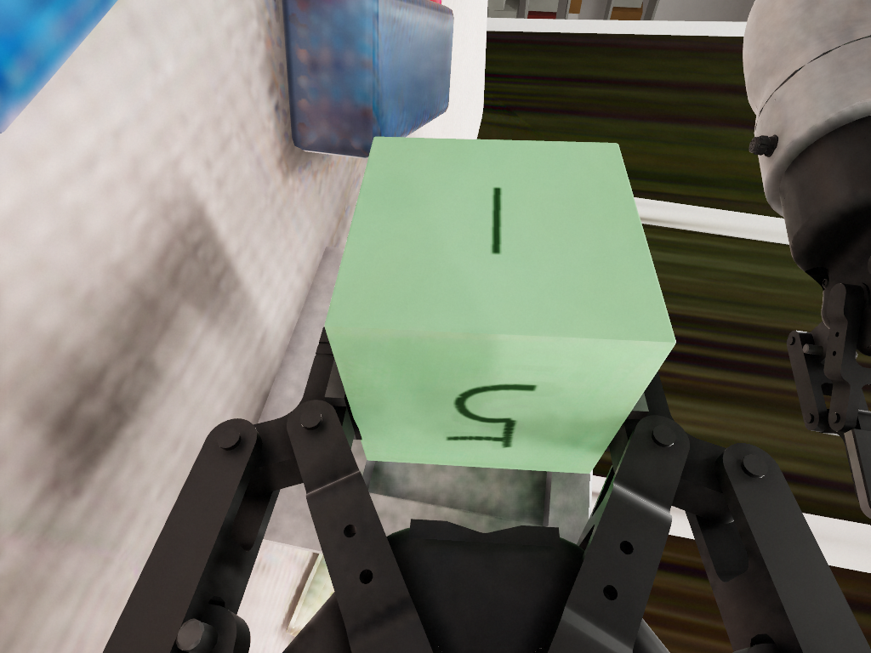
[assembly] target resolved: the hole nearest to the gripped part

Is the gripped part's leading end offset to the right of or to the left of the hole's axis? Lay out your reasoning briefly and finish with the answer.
Leading end at (478, 372), hole at (465, 417)
Gap along the axis ≈ 30.1 mm
Pushed straight in, it lands at (476, 403)
Its miss has a component of 10.5 px to the right
Scale that way ≈ 2.48 px/mm
Offset = 10.5 / 2.48 = 4.2 mm
=> right

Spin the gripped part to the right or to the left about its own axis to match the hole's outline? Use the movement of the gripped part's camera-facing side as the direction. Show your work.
Across its leading end, its midline runs from (381, 367) to (577, 377)
Matched to the hole, that would run from (383, 357) to (578, 388)
So it's rolled about 7° to the right
=> left

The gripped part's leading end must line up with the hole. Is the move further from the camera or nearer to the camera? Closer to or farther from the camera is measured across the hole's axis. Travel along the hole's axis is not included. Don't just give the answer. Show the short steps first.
Leading end at (478, 372), hole at (465, 417)
Gap along the axis ≈ 30.1 mm
Pushed straight in, it lands at (476, 403)
Its miss has a component of 14.0 px further from the camera
Scale that way ≈ 2.35 px/mm
Offset = 14.0 / 2.35 = 6.0 mm
=> nearer

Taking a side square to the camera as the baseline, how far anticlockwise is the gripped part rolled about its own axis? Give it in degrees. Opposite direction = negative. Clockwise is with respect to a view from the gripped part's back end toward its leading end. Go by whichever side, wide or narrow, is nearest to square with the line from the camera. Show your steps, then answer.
Across its leading end, its midline runs from (381, 367) to (577, 377)
Square to the camera, that would run from (382, 361) to (578, 384)
So it's rolled about 5° anticlockwise
=> +5

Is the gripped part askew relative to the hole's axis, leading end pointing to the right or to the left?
left

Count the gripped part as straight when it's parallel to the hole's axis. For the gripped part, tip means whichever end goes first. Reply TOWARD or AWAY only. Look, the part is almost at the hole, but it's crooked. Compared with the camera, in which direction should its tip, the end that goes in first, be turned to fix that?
AWAY

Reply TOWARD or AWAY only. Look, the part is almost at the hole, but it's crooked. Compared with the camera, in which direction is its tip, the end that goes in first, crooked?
TOWARD

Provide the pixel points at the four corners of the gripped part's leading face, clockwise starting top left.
(393, 295), (567, 302), (590, 474), (366, 461)

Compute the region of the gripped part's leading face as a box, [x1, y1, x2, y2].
[366, 295, 590, 474]

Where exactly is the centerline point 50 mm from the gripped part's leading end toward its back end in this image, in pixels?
(489, 274)

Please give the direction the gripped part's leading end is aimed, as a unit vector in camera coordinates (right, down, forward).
[0.01, 0.61, 0.79]

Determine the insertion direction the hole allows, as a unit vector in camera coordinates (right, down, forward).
[0.05, 0.50, 0.86]

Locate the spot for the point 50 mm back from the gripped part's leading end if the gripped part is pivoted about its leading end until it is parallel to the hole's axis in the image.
(482, 293)

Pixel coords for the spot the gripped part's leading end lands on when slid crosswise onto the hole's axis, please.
(465, 388)
